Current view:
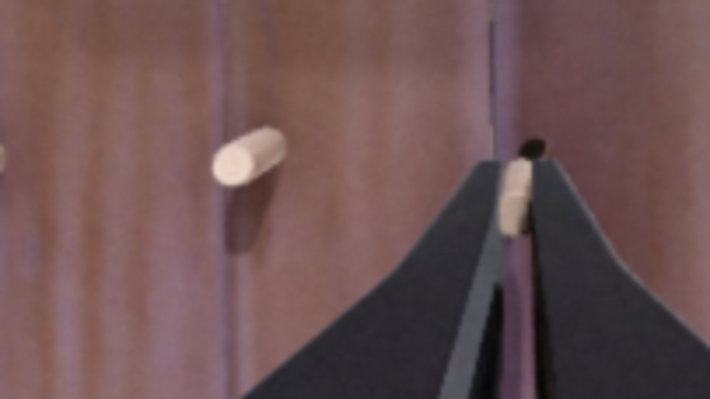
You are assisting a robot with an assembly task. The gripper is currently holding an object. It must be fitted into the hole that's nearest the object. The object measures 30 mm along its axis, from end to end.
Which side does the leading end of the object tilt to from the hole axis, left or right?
right

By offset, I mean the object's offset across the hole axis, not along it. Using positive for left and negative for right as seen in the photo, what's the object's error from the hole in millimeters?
+2.4 mm

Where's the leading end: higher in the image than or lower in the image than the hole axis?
lower

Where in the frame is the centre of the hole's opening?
[535, 155]

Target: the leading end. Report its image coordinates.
[521, 177]

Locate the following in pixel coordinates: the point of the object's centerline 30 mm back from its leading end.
[515, 215]

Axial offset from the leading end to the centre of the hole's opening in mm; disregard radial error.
Unclear when looking along the axis: roughly 0 to 7 mm. A side view would settle it.

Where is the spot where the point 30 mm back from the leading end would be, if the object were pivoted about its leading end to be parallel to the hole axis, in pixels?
[534, 220]

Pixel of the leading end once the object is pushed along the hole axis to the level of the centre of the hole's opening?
[520, 174]
